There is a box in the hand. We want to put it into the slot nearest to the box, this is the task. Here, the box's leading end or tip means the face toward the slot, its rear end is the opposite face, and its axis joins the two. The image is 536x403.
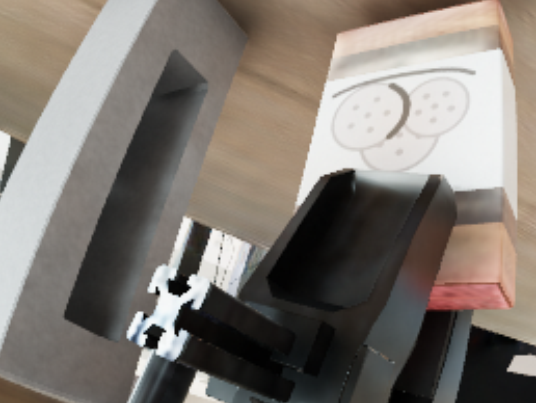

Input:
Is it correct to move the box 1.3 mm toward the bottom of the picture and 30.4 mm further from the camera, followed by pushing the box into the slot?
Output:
No. That move goes the wrong way. Move the box 1.3 mm toward the bottom of the picture and 30.4 mm nearer to the camera. Then guide it straight in.
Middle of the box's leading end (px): (325, 155)
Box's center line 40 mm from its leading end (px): (482, 134)
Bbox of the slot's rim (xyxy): [61, 46, 210, 344]
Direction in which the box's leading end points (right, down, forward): [-0.86, 0.12, 0.49]
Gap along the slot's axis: 34.4 mm
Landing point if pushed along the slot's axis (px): (222, 169)
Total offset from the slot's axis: 30.4 mm
